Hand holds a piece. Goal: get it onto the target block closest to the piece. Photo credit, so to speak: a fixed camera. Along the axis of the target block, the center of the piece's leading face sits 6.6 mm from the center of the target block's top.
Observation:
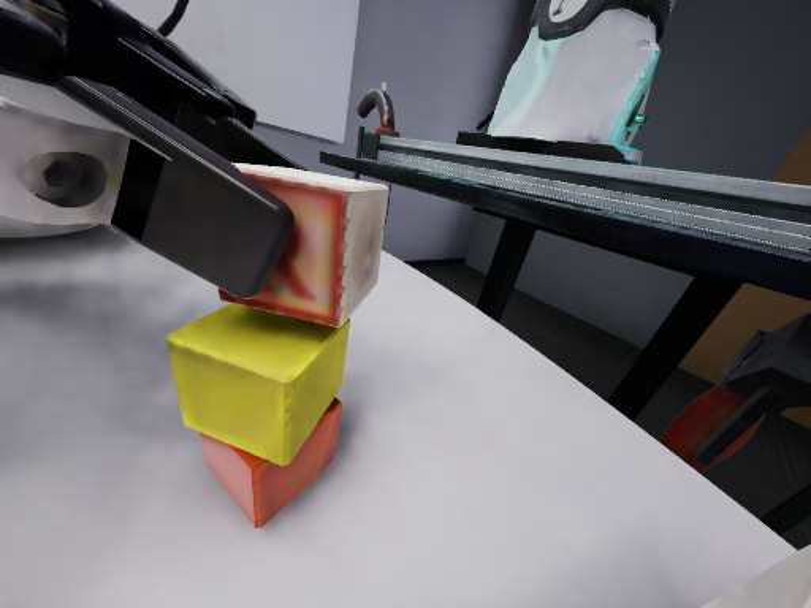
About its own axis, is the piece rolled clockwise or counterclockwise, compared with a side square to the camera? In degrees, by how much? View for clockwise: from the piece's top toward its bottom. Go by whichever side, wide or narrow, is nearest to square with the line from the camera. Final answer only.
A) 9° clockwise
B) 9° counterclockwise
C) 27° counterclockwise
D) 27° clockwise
D
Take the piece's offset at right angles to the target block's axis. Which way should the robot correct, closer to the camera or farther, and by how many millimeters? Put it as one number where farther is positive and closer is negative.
-5.5 mm
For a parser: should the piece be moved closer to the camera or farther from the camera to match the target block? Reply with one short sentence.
It should be moved closer to the camera.
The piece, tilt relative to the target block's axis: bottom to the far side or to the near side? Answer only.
Near side
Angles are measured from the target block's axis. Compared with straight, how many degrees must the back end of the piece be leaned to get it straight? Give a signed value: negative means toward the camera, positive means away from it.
-2°
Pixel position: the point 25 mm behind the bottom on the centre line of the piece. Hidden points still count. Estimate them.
(310, 192)
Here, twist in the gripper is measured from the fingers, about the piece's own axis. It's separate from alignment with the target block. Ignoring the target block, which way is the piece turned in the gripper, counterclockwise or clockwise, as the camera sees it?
It's turned clockwise in the gripper.
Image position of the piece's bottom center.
(309, 291)
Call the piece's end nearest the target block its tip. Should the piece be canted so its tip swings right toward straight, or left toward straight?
Left
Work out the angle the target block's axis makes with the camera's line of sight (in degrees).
58°
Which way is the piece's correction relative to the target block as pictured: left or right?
Left
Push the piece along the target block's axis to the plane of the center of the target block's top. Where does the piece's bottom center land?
(308, 312)
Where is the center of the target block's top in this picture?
(272, 323)
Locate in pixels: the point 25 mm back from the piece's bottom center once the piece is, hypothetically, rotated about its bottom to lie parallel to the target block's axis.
(315, 193)
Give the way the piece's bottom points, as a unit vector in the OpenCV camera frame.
[-0.15, 0.89, 0.42]
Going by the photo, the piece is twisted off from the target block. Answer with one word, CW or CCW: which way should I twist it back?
CW
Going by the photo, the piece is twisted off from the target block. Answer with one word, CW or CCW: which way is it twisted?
CCW
